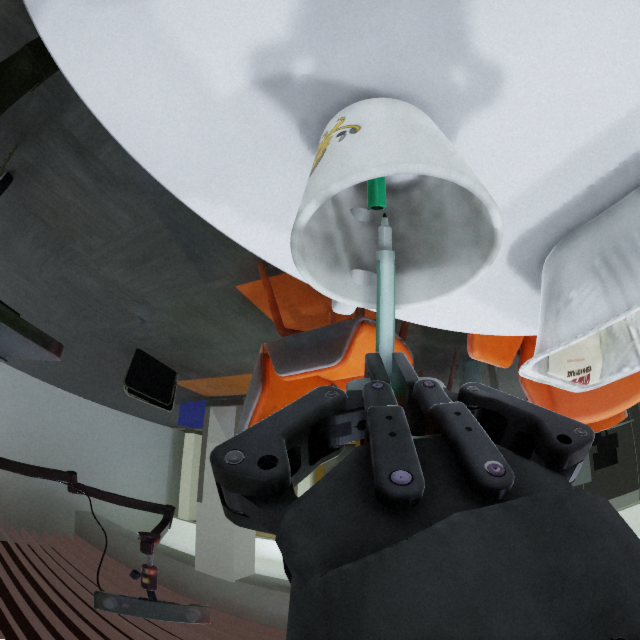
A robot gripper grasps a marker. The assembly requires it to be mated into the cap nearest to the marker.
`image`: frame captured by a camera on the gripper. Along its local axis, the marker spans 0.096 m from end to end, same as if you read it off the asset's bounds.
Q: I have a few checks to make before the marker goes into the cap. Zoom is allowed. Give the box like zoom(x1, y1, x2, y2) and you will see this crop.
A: zoom(340, 180, 440, 280)
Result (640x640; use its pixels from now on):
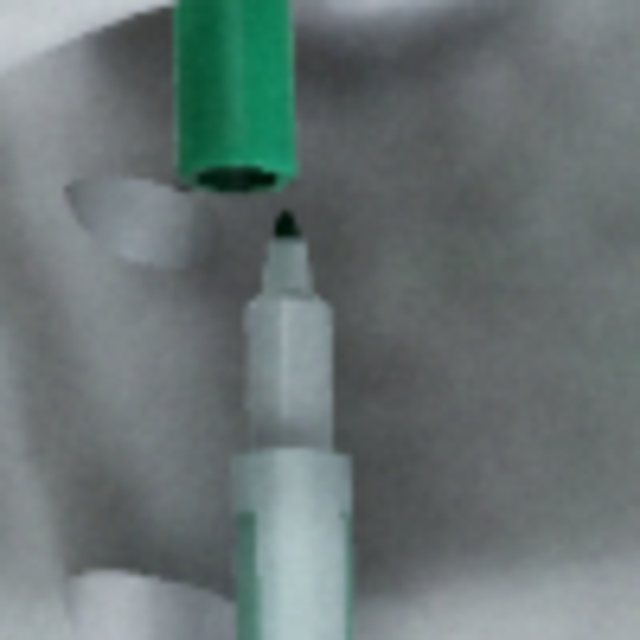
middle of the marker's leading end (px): (285, 210)
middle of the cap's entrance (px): (237, 179)
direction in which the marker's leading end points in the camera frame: [0.00, -1.00, -0.06]
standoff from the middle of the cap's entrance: 2.3 mm
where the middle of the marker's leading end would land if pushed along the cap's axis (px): (284, 183)

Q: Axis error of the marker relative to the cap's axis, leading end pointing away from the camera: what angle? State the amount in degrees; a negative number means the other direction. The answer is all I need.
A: 0.3

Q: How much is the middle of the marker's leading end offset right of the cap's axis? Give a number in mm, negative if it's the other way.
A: 4.0

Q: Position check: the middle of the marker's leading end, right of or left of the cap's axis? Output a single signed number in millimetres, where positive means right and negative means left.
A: 4.0
